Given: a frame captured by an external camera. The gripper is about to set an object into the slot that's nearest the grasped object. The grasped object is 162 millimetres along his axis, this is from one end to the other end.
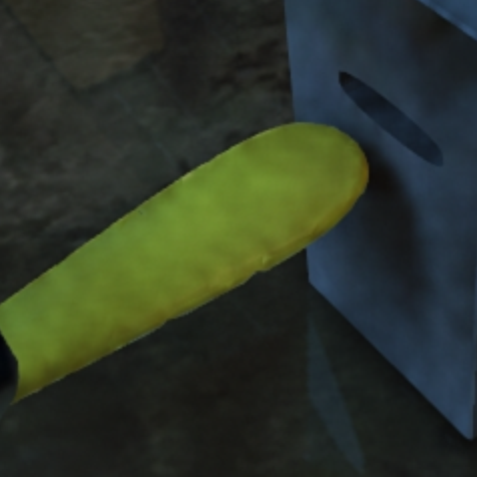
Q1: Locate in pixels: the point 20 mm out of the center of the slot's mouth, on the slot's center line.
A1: [272, 181]
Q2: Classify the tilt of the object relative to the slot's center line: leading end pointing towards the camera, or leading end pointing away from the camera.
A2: towards
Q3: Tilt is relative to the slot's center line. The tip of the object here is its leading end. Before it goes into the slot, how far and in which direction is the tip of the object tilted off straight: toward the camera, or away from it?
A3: 6° toward the camera
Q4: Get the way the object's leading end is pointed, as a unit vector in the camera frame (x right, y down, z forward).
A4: [0.83, -0.53, 0.19]
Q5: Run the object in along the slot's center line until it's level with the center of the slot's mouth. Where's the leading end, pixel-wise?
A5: [365, 135]
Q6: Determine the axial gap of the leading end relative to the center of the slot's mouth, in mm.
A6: 2 mm
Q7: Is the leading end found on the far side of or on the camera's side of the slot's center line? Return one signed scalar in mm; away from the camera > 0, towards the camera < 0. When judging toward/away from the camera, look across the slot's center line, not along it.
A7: 9
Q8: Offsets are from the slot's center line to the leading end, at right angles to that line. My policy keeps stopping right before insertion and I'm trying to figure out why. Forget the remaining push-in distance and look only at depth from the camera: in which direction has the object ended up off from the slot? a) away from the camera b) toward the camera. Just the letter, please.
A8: a
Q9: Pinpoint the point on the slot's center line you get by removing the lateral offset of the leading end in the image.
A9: [376, 124]
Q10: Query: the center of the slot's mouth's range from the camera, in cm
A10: 18.1 cm
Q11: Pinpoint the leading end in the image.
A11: [353, 141]
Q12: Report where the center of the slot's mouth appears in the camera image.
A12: [389, 117]
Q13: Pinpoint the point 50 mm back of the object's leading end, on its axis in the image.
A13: [64, 327]
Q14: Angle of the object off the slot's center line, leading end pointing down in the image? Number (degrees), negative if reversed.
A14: -4
